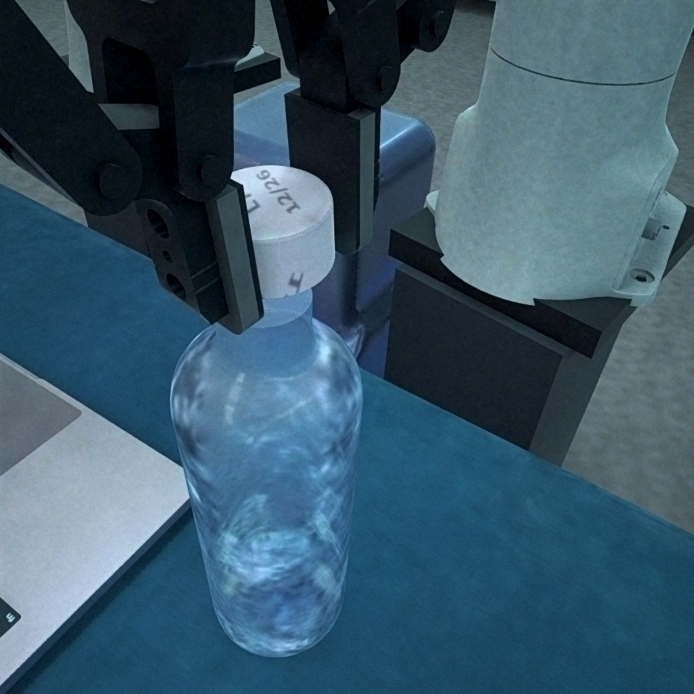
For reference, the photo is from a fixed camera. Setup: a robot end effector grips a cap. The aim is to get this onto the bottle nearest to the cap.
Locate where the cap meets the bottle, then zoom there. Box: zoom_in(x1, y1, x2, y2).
zoom_in(160, 170, 380, 390)
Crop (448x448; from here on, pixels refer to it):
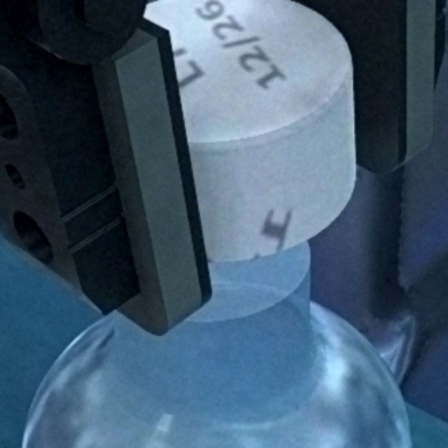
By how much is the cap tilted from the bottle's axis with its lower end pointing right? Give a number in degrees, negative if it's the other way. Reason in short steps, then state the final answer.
Lower end at (225, 177)
10 mm back along its center line: (218, 110)
If it were straight, that would be at (222, 107)
The difference has a component of 4.3 px left
At about 8.5 px/mm, that's 4.3 / 8.5 = 0.5 mm
Its rear end leans asin(0.5 / 10) = 3° that way, so its lower end points right
Answer: 3
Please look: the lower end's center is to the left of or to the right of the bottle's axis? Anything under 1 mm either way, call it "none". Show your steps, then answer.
Lower end at (225, 177), bottle at (209, 255)
Gap along the axis ≈ 10.7 mm
Pushed straight on, it lands at (229, 247)
Its miss has a component of 20.5 px right
Scale that way ≈ 7.82 px/mm
Offset = 20.5 / 7.82 = 2.6 mm
Answer: right
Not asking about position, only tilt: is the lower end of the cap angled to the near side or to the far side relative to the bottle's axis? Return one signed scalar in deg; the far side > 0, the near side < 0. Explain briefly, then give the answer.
If it were straight, the cap would be seen about 56° from end-on
It's seen about 52° from end-on
Its rear end leans 56 - 52 = 4° to the near side, so its lower end points to the far side
Answer: 4
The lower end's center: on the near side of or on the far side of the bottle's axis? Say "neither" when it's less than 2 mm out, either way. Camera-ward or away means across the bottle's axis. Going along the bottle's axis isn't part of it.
neither
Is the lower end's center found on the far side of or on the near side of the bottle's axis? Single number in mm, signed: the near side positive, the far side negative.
-1.5
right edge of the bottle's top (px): (311, 250)
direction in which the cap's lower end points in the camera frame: [0.01, 0.70, 0.72]
